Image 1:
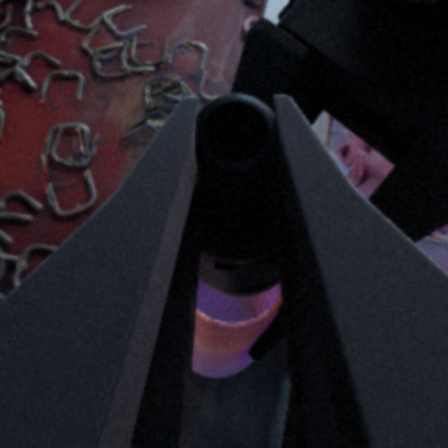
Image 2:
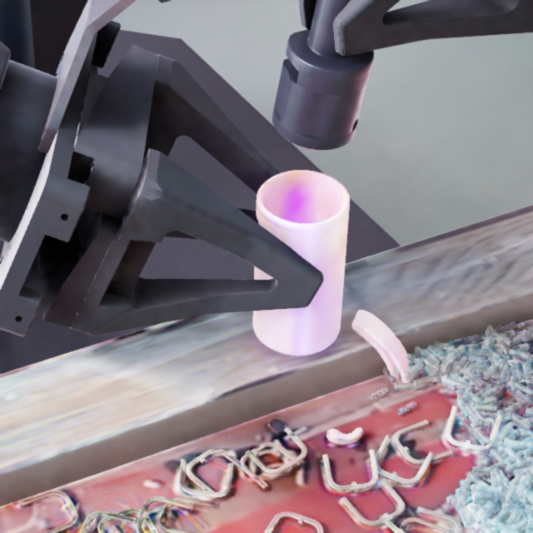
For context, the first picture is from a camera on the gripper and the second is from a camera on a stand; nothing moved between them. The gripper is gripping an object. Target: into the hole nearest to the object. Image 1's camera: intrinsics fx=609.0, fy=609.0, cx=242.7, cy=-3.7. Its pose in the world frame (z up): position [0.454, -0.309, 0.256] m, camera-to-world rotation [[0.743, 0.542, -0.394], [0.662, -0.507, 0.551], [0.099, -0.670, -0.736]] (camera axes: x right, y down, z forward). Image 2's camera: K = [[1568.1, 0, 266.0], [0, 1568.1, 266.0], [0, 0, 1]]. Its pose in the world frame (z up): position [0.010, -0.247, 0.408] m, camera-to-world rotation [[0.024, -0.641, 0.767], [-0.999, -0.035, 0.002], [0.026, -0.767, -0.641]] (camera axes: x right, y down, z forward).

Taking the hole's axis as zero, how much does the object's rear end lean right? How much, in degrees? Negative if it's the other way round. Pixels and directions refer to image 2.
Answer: +7.7
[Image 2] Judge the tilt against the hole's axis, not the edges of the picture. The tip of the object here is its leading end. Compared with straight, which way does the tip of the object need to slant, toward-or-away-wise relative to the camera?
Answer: Toward the camera
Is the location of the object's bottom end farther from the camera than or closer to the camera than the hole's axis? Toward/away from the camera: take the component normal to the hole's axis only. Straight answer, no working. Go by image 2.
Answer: farther
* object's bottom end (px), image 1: (240, 232)
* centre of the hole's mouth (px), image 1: (232, 264)
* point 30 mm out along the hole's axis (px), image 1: (243, 219)
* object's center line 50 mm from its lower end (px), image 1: (235, 138)
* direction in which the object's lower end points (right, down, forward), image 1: [0.01, 0.61, 0.79]
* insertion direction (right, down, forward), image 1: [-0.10, 0.67, 0.74]
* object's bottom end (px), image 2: (313, 125)
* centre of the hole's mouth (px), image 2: (303, 197)
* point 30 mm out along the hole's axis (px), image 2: (307, 122)
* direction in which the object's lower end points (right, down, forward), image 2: [-0.16, 0.73, 0.66]
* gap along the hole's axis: 28.2 mm
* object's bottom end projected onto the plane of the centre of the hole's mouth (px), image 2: (309, 195)
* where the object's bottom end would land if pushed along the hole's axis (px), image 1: (230, 274)
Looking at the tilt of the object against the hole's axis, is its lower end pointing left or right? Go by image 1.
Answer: right
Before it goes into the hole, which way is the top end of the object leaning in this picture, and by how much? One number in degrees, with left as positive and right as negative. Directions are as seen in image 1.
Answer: 5.2°
